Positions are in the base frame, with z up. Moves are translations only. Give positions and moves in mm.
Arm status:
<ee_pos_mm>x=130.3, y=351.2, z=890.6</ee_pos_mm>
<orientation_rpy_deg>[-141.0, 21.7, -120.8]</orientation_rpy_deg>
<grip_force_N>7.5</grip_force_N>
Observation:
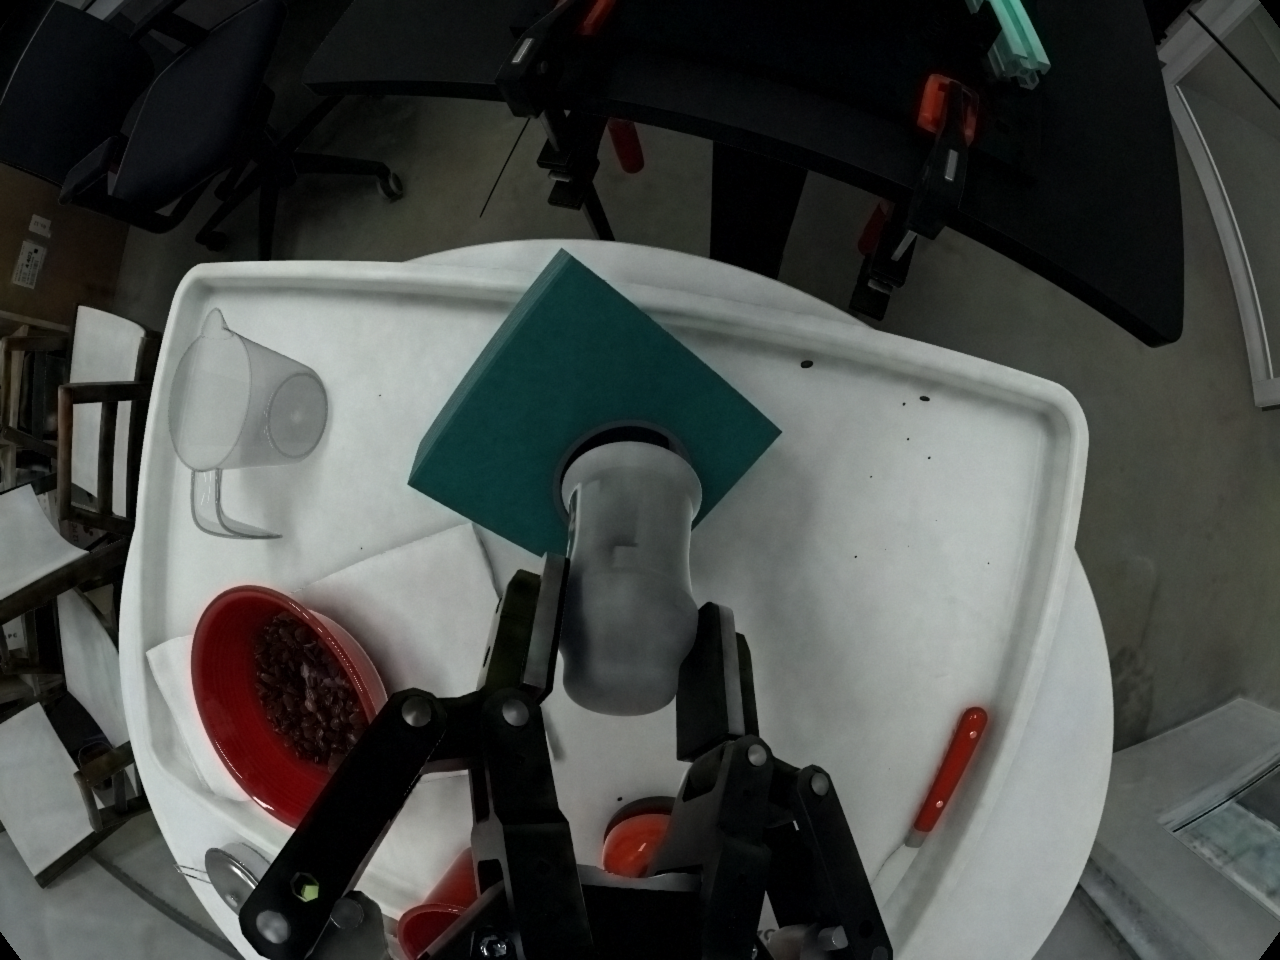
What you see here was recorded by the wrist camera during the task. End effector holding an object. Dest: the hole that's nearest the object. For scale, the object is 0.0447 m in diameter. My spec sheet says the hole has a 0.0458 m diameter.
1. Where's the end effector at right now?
x=130.3, y=351.2, z=890.6
